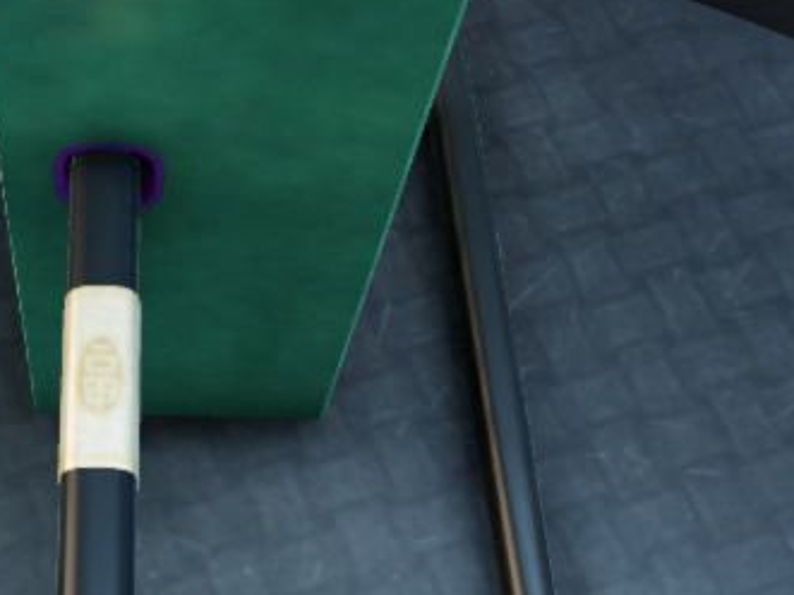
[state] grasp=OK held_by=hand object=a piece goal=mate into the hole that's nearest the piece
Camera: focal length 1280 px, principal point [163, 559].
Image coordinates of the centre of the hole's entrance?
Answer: [109, 178]
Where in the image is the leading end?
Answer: [105, 166]
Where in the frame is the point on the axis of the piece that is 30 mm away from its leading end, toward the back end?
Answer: [100, 418]
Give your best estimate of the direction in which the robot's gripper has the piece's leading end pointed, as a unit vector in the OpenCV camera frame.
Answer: [0.00, -0.93, 0.37]
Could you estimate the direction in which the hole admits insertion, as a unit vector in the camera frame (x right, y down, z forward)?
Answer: [0.01, -0.95, 0.32]
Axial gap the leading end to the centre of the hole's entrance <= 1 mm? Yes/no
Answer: Yes
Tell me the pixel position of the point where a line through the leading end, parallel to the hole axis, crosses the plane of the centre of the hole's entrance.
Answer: [106, 160]
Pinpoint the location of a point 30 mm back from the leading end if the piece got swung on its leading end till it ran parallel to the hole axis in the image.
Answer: [97, 426]
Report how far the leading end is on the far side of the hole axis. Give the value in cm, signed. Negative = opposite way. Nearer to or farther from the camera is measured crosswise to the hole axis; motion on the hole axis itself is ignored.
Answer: -0.3
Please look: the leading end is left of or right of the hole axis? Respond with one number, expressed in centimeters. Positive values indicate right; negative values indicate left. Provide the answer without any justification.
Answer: 0.0
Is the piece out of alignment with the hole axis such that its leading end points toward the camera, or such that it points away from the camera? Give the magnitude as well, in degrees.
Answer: Away, 3°
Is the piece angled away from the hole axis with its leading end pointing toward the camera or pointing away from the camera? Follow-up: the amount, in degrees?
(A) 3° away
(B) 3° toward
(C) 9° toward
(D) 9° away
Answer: A
